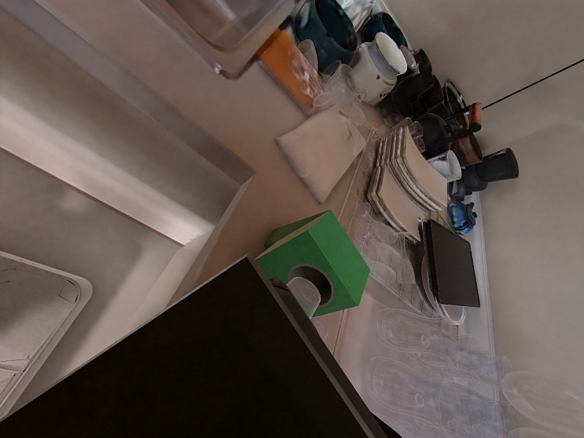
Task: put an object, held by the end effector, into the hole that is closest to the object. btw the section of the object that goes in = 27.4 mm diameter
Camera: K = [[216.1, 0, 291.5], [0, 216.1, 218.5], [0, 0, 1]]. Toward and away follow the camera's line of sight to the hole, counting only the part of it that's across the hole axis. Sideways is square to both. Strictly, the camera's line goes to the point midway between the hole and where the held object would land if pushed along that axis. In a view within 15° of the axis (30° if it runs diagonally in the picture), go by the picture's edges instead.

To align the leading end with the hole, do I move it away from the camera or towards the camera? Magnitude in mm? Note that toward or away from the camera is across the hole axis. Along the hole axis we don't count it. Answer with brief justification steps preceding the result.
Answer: Leading end at [305, 290], hole at [309, 286]
Gap along the axis ≈ 2.2 mm
Pushed straight in, it lands at [307, 288]
Its miss has a component of 4.0 px away from the camera
Scale that way ≈ 1.04 px/mm
Offset = 4.0 / 1.04 = 3.8 mm
So: towards, 3.8 mm

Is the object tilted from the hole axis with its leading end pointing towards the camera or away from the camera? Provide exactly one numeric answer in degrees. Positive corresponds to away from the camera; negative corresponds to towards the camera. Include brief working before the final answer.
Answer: If it were straight, the object would be seen about 45° from end-on
It's seen about 54° from end-on
Its back end leans 54 - 45 = 9° away from the camera, so its leading end points towards the camera
So: -9

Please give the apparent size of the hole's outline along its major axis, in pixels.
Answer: 46 px

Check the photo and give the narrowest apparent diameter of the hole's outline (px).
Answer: 33 px

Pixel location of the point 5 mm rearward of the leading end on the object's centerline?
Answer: [302, 295]

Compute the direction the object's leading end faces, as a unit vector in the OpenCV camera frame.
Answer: [0.56, -0.40, 0.72]

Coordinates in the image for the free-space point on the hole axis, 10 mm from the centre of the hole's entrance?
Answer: [303, 294]

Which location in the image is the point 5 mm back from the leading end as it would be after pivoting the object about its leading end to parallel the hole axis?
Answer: [302, 295]
